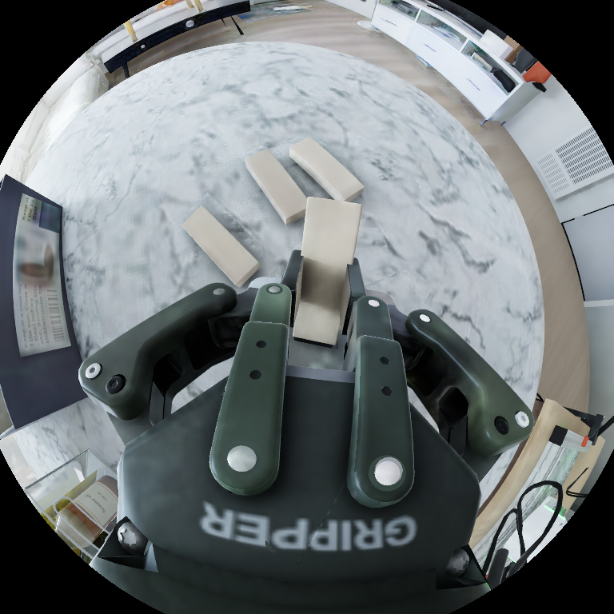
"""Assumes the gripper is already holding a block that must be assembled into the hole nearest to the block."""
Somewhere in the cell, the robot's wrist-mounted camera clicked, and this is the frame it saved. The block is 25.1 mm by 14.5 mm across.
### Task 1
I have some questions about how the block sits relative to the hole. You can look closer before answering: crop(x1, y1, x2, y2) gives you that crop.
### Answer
crop(160, 150, 400, 390)
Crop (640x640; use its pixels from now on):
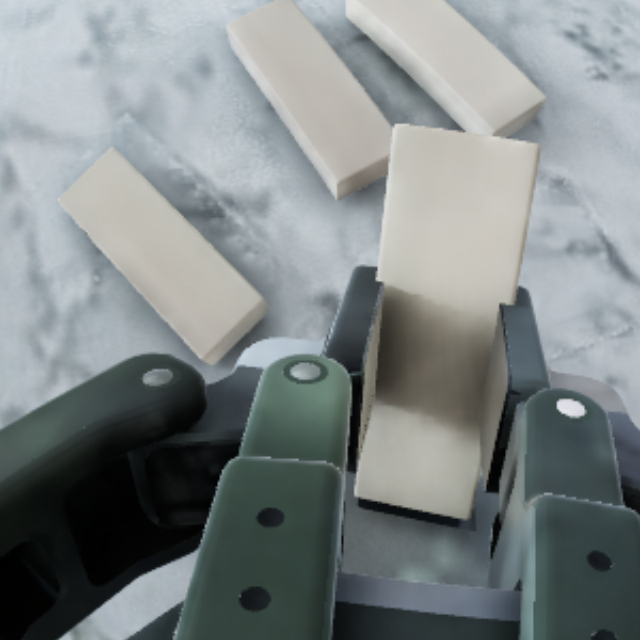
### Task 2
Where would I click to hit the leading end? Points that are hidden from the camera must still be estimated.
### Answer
(416, 492)
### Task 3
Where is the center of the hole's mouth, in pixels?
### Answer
(418, 498)
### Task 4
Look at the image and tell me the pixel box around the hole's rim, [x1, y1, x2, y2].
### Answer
[357, 467, 476, 531]
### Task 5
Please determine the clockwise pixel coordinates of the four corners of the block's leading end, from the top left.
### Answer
(369, 464), (476, 486), (469, 522), (353, 498)
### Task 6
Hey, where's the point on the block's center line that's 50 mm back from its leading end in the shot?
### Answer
(451, 267)
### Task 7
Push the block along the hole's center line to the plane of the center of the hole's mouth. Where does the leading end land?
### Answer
(415, 498)
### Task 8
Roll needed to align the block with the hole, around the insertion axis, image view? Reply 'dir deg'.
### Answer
ccw 9
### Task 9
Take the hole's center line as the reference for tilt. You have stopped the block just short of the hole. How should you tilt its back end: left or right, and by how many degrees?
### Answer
Right, 6°
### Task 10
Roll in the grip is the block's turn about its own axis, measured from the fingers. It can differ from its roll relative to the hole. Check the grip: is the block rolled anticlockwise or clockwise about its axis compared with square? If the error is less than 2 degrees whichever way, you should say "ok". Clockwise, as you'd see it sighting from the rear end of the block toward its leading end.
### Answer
Clockwise
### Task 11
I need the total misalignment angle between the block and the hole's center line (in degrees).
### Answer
6 degrees
